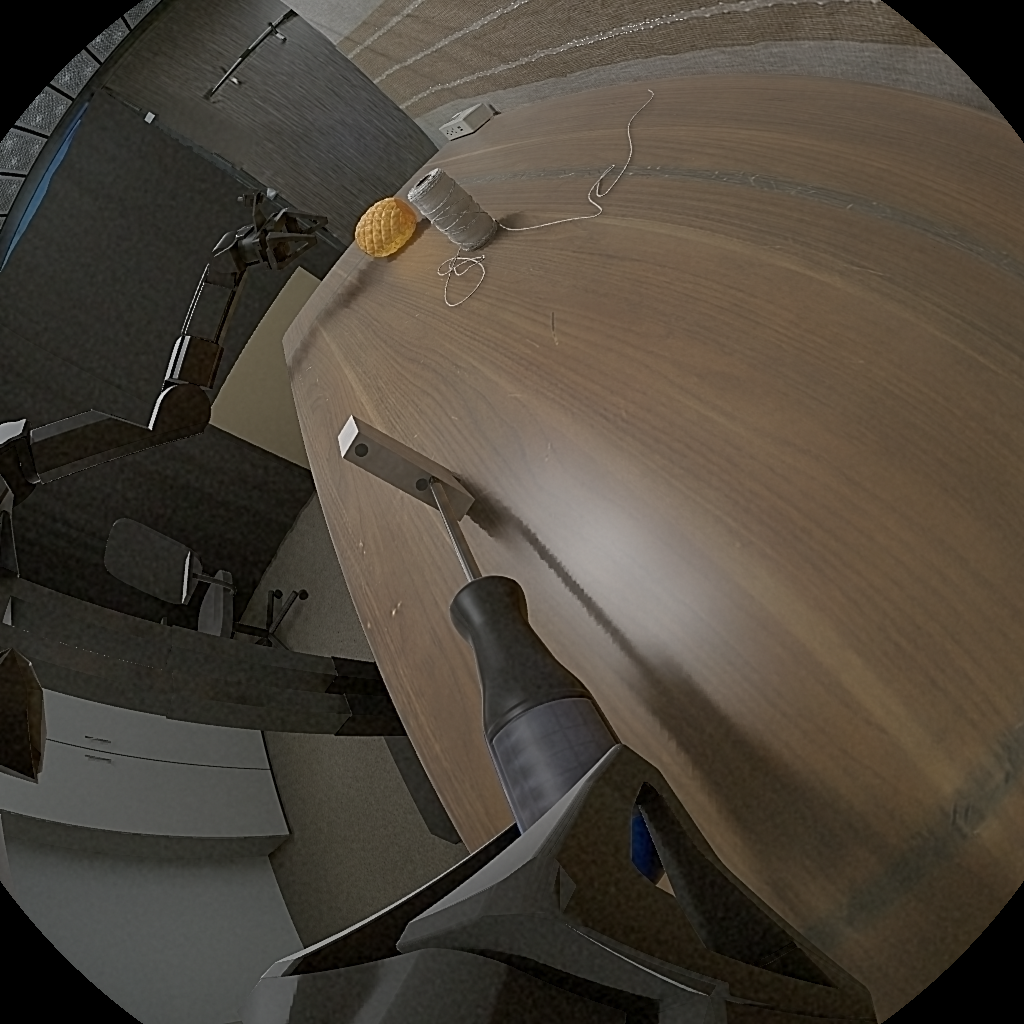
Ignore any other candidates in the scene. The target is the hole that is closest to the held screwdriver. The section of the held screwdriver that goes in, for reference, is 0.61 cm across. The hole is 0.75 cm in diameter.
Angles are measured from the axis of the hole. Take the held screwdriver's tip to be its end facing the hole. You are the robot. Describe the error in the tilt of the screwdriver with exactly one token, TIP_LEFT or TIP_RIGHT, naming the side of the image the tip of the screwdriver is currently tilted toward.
TIP_RIGHT

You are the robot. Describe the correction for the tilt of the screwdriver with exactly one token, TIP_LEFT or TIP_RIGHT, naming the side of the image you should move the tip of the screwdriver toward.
TIP_LEFT

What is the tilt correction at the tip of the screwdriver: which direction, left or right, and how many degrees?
Left, 5°

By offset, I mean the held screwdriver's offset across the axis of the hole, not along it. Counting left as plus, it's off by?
-6 mm

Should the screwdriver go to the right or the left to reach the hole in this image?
The left

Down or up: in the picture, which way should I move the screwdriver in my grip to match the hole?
down

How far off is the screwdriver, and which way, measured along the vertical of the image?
4 mm toward the top

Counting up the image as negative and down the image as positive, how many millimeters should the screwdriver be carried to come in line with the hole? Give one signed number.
+4 mm

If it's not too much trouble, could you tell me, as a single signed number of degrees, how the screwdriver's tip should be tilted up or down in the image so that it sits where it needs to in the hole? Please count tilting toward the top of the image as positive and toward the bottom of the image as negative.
-7°

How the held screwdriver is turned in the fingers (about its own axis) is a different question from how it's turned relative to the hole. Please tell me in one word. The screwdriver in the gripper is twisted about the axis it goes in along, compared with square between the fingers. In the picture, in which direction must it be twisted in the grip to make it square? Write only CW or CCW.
CW
